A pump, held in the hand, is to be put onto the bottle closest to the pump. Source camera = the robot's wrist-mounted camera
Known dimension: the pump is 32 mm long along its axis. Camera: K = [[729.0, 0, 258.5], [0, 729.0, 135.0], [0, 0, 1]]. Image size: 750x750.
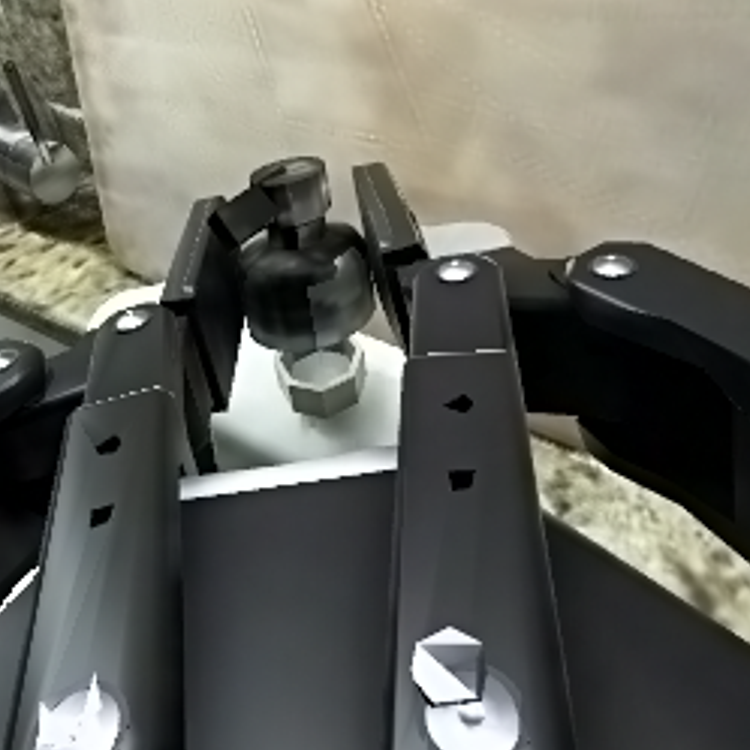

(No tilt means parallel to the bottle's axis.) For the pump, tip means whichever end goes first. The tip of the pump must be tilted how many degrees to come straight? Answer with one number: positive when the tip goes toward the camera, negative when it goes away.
-16°
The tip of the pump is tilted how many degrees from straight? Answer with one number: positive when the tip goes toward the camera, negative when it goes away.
+16°
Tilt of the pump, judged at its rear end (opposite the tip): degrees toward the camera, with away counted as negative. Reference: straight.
-16°
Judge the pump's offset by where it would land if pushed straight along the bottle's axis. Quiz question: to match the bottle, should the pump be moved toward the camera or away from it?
Away from it
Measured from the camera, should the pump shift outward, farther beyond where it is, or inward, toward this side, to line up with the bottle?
Outward
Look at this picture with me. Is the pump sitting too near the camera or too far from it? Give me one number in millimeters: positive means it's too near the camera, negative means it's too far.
+9 mm
